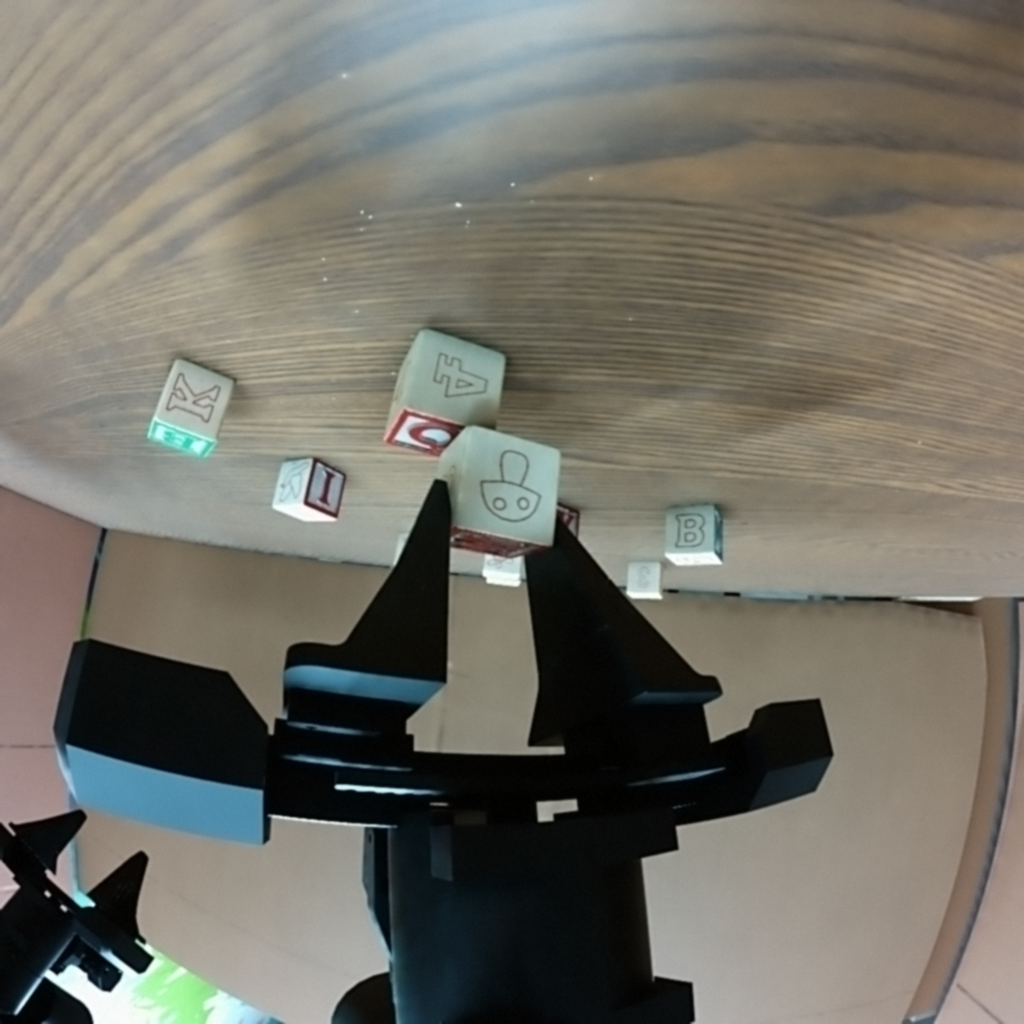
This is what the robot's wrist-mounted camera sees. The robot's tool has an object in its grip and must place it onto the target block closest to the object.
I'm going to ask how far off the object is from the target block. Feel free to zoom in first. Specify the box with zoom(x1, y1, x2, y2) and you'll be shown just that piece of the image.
zoom(300, 230, 710, 640)
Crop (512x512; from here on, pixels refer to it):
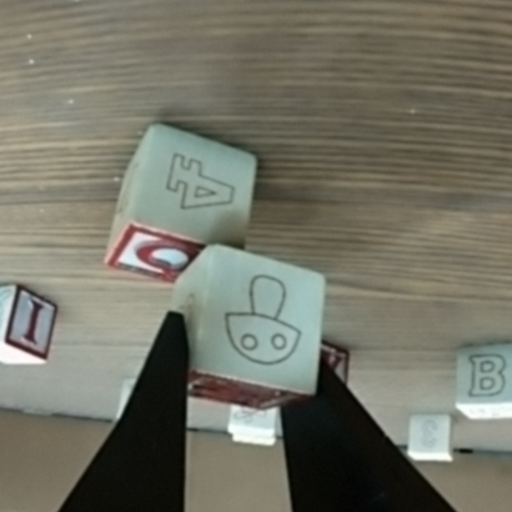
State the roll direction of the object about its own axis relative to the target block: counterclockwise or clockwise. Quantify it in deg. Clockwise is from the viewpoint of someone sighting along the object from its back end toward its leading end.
Counterclockwise, 1°
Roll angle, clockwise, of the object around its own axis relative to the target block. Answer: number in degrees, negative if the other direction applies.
-1
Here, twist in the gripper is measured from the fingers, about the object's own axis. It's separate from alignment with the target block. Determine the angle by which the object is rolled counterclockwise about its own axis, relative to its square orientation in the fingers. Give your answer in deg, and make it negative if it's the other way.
0
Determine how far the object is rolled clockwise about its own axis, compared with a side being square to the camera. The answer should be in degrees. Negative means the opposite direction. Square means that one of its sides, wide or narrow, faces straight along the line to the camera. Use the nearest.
20
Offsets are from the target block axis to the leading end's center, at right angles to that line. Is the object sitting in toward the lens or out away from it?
in
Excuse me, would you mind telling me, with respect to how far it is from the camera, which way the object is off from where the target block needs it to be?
Too near the camera
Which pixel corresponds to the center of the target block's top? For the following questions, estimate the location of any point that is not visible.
[170, 261]
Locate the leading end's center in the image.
[247, 276]
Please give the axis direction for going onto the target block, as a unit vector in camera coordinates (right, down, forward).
[0.11, -0.95, 0.28]
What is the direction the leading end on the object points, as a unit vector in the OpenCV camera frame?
[0.11, -0.96, 0.26]
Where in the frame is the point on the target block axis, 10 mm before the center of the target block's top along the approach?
[163, 296]
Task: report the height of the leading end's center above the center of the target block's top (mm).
3 mm
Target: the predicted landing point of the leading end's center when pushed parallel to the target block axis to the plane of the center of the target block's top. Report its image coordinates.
[248, 265]
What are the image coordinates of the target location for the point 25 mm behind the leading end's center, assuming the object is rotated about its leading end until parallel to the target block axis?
[235, 373]
